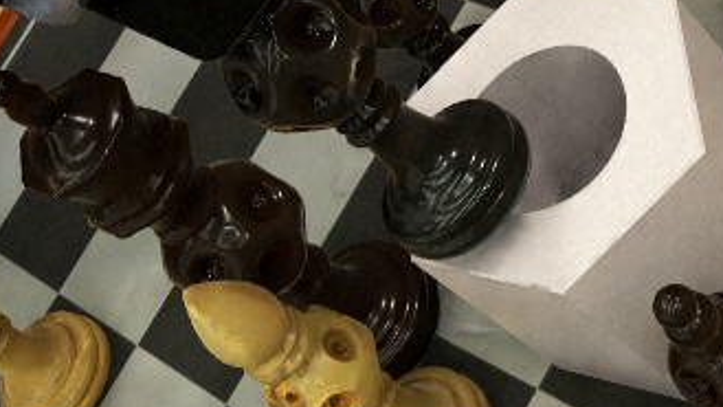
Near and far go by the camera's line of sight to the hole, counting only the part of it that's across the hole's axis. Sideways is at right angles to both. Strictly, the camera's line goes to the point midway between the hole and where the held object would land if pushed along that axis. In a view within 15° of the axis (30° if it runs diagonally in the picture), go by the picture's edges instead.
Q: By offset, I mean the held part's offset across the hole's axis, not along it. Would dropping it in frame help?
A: No

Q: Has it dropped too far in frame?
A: Yes

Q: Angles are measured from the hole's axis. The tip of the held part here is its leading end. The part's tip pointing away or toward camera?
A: toward

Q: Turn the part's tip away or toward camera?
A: away

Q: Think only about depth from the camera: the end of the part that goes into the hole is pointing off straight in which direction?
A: Toward the camera
